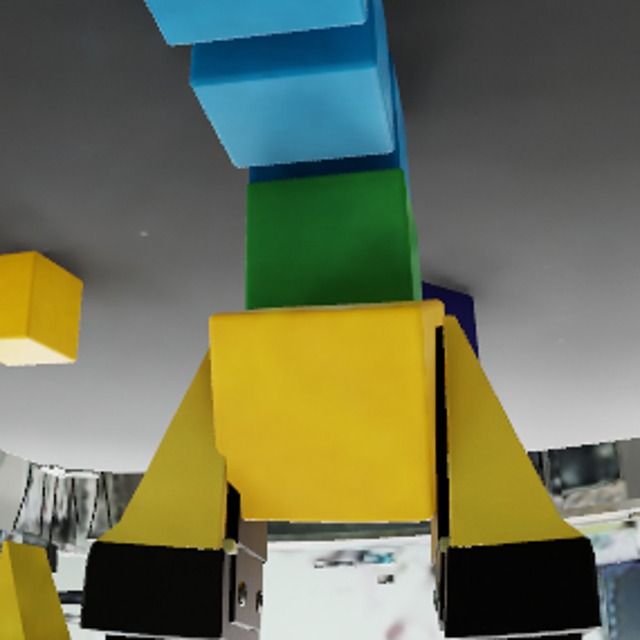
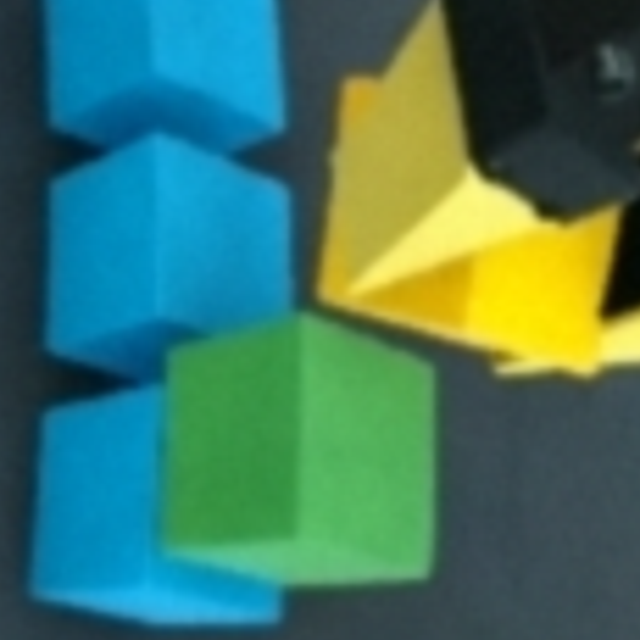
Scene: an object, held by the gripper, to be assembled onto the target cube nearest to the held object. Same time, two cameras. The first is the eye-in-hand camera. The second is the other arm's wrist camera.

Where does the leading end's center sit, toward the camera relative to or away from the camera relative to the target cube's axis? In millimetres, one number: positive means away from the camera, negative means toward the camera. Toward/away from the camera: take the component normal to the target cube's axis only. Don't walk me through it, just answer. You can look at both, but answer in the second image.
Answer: 4.2

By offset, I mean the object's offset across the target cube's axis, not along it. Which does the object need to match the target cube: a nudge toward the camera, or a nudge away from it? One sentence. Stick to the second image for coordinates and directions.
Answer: It needs a nudge toward the camera.

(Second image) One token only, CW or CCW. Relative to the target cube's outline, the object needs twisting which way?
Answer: CW

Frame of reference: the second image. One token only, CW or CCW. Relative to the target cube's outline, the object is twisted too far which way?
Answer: CCW

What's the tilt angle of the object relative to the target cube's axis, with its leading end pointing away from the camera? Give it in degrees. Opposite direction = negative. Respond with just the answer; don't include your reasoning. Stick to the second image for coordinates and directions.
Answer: 11

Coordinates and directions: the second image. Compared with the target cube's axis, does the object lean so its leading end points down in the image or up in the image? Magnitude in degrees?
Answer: Up, 16 deg

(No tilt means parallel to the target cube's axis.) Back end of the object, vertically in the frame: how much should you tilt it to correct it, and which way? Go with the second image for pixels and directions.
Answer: 16°, up

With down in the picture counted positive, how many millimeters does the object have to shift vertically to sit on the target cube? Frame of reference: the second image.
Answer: -2.8 mm
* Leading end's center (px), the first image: [334, 307]
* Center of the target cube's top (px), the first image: [298, 122]
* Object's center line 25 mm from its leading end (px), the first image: [344, 468]
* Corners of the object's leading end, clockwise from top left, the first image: [206, 313], [268, 307], [443, 298], [420, 304]
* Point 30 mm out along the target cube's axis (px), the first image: [301, 291]
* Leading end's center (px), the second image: [401, 212]
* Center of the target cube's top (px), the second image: [229, 248]
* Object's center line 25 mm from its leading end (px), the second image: [527, 231]
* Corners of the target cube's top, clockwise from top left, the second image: [157, 127], [291, 186], [293, 368], [158, 317]
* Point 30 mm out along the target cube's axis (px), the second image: [365, 202]
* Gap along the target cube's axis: 32.7 mm
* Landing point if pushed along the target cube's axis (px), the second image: [251, 260]
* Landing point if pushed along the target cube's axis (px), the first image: [328, 120]

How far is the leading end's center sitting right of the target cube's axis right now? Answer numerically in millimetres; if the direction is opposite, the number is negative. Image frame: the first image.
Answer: 5.0
